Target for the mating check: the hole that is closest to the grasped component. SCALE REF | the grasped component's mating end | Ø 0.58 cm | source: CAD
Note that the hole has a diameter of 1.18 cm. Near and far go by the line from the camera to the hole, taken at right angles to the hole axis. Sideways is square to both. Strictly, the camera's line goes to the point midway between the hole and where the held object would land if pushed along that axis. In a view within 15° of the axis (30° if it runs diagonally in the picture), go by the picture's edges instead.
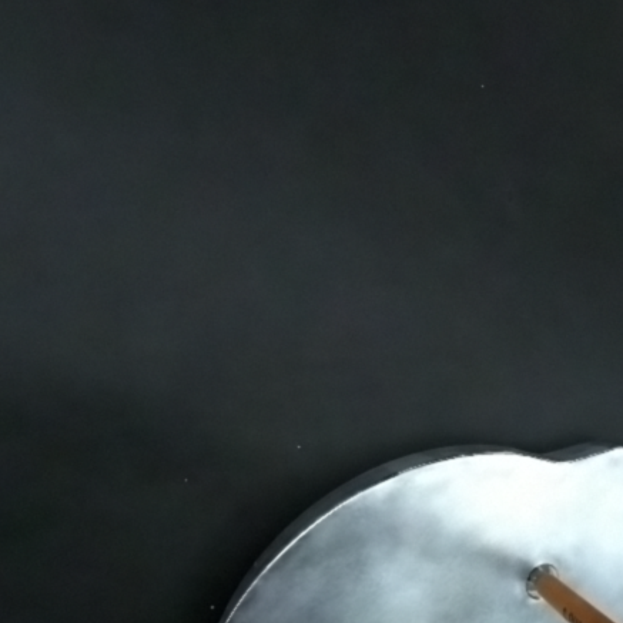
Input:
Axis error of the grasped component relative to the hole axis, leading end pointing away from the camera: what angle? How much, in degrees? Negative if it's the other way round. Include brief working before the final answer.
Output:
If it were straight, the grasped component would be seen about 33° from end-on
It's seen about 26° from end-on
Its tail end leans 33 - 26 = 7° toward the camera, so its leading end points away from the camera
=> 7
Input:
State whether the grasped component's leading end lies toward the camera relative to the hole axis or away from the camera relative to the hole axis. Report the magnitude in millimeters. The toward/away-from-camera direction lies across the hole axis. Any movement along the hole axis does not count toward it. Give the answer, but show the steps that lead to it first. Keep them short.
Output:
Leading end at (535, 575), hole at (542, 581)
Gap along the axis ≈ 0.6 mm
Pushed straight in, it lands at (535, 575)
Its miss has a component of 10.1 px toward the camera
Scale that way ≈ 2.37 px/mm
Offset = 10.1 / 2.37 = 4.3 mm
=> Toward, 4.3 mm
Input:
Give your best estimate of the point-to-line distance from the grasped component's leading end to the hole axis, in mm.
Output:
4.3 mm
